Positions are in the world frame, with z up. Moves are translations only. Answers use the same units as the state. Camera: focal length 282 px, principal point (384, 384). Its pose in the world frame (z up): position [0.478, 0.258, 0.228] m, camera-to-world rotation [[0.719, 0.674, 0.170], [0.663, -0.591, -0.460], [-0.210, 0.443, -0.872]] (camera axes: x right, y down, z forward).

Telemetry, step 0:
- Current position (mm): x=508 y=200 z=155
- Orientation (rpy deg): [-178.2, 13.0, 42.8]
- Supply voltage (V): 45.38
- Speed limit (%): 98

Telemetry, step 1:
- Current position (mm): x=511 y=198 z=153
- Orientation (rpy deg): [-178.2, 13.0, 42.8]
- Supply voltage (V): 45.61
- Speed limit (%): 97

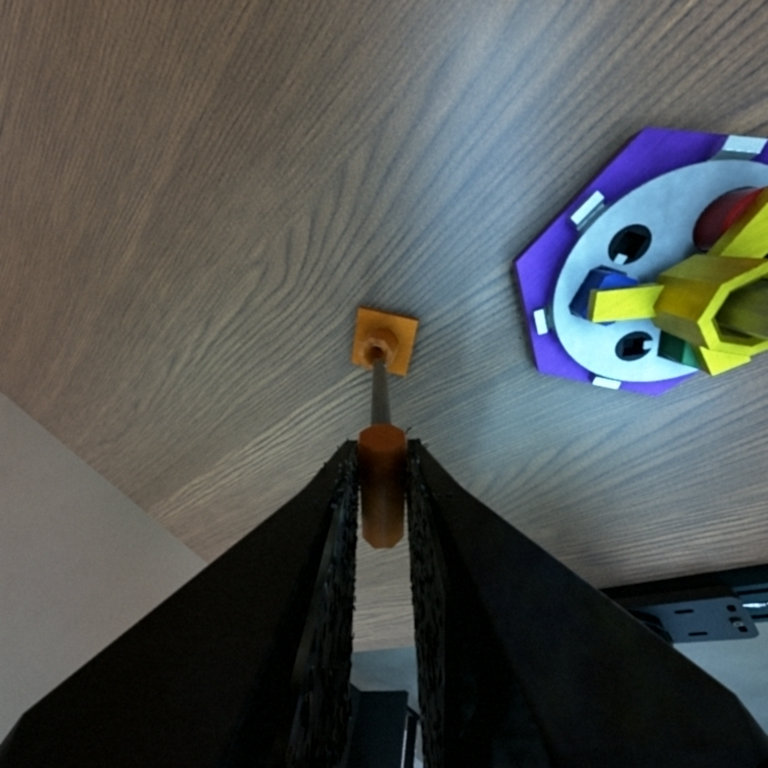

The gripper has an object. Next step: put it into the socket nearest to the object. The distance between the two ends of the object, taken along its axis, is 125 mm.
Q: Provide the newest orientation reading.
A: [-178.2, 13.0, 42.8]
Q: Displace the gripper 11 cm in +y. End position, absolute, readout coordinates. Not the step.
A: x=511 y=308 z=153
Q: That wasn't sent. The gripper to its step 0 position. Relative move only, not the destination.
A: x=-3 y=2 z=2
